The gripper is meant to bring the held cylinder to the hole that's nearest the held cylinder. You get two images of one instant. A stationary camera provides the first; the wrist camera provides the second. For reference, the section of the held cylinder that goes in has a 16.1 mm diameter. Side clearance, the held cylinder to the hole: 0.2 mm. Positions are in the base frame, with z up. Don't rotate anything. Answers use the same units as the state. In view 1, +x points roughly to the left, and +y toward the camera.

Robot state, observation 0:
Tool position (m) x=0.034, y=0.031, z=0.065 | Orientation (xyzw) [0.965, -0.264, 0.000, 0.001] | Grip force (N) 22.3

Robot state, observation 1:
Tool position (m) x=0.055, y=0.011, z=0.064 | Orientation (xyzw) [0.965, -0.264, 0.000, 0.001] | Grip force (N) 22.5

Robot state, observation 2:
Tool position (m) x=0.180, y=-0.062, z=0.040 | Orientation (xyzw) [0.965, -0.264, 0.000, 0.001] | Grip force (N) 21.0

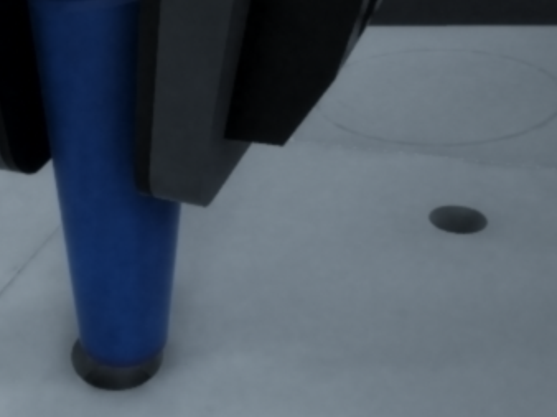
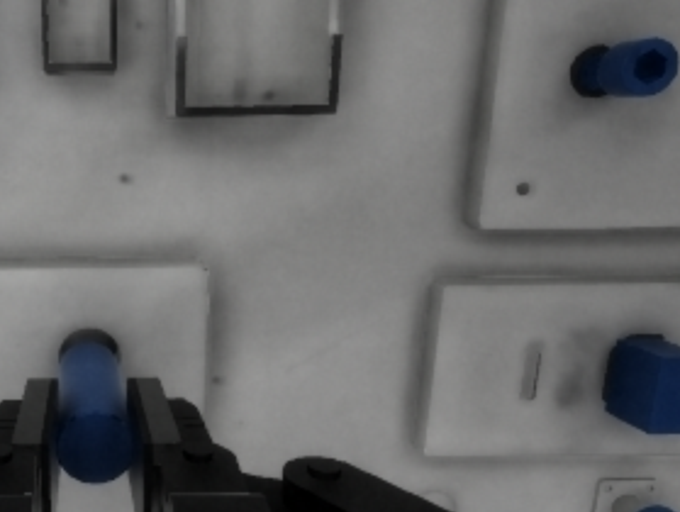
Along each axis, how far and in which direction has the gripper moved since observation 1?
x=0.125, y=-0.073, z=-0.024

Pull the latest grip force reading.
21.0 N

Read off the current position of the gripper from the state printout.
x=0.180, y=-0.062, z=0.040

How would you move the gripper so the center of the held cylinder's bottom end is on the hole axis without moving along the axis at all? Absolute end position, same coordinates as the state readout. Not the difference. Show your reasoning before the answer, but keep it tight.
Now at x=0.180, y=-0.062, z=0.040
Move by x=0.001, y=0.002, z=0.000
x: 0.180 + 0.001 = 0.181
y: -0.062 + 0.002 = -0.060
z: 0.040 + 0.000 = 0.040
So: x=0.181, y=-0.060, z=0.040
